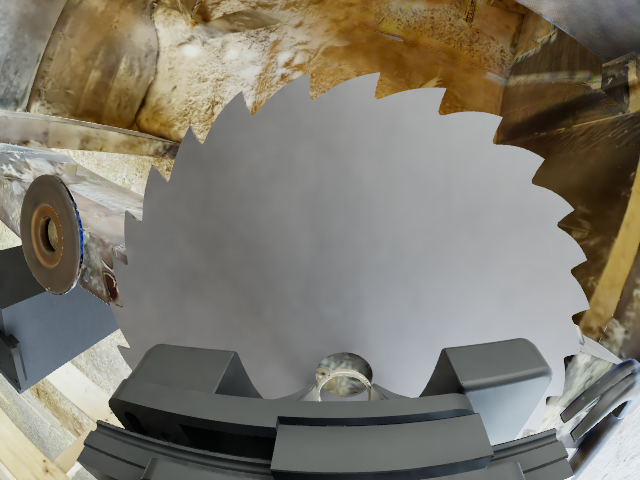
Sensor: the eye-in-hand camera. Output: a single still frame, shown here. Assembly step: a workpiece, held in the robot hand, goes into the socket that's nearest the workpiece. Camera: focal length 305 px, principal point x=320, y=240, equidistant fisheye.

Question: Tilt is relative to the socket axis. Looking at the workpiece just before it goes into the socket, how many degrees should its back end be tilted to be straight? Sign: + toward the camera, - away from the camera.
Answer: -5°
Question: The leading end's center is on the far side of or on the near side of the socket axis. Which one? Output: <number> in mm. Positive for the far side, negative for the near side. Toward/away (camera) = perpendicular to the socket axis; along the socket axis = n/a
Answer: 8
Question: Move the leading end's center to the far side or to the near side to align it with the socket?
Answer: near side
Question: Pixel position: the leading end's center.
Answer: x=343, y=393
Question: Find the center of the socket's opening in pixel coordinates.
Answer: x=344, y=376
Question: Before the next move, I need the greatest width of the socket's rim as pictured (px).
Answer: 57 px
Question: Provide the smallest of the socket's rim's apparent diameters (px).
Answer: 45 px
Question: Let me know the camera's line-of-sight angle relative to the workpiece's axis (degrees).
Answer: 33°
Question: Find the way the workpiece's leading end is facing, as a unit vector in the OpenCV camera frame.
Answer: [0.07, -0.07, 0.99]
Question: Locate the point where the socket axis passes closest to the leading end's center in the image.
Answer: x=343, y=381
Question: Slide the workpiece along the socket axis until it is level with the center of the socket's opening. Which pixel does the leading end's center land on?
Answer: x=343, y=387
